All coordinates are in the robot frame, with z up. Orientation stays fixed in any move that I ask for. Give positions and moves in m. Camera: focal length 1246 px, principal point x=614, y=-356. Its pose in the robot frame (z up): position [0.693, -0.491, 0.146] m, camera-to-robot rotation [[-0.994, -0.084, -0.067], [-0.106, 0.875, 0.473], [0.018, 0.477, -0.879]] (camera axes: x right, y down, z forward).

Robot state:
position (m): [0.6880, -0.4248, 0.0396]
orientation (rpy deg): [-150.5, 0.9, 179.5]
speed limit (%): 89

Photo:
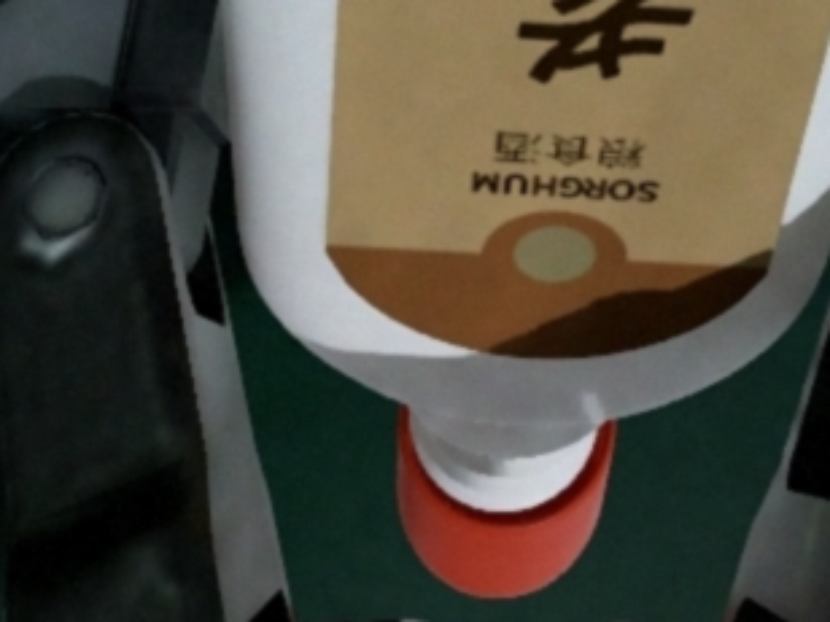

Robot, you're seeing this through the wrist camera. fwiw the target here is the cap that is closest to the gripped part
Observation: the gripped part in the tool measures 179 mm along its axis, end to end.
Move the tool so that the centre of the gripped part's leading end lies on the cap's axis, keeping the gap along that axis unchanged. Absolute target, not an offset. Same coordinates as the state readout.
[0.6873, -0.4248, 0.0372]

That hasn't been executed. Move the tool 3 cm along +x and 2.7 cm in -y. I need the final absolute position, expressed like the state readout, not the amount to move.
[0.7180, -0.4518, 0.0396]
